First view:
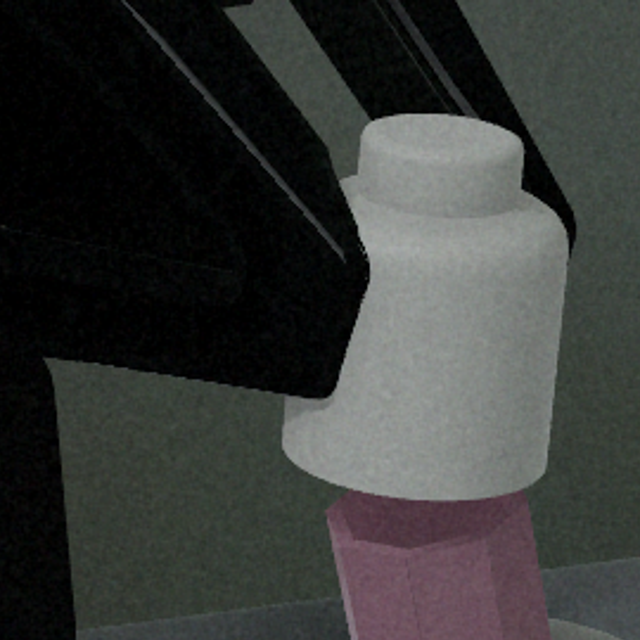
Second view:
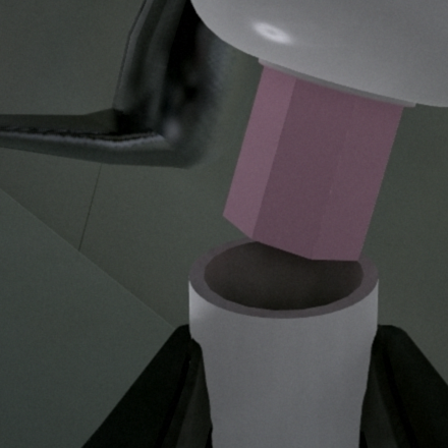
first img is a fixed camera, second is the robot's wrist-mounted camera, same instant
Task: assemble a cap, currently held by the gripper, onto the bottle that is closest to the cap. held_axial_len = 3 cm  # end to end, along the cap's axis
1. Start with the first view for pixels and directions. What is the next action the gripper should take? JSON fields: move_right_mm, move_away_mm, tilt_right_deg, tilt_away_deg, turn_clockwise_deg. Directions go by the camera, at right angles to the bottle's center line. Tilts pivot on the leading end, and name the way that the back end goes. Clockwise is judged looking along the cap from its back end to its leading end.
{"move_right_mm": 0.1, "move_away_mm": -0.2, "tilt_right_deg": -15, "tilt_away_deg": -6, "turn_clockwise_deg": 0}
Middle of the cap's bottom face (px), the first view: [414, 452]
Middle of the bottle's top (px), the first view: [425, 504]
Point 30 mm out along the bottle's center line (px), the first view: [368, 200]
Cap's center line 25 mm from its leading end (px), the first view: [439, 182]
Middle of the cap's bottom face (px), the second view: [283, 270]
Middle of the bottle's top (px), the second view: [294, 230]
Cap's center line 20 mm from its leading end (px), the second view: [283, 415]
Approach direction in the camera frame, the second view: [0.27, -0.96, -0.07]
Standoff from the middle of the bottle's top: 5.2 mm
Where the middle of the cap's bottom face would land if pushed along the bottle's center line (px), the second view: [295, 231]
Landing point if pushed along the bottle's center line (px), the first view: [423, 503]
